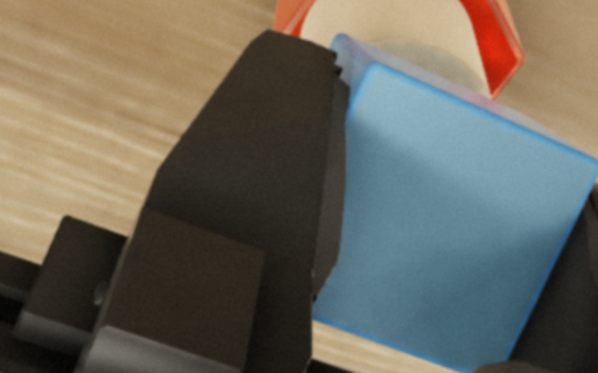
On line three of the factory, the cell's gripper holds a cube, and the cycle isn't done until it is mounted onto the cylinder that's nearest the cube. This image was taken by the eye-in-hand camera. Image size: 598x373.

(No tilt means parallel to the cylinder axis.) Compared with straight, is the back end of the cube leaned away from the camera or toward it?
Toward the camera

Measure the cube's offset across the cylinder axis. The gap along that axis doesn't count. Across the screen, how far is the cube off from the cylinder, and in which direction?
0.9 mm to the left

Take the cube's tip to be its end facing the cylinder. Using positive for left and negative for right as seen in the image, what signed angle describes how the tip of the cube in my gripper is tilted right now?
9°

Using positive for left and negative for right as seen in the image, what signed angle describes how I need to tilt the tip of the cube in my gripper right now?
-9°

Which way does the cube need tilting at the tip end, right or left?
Right
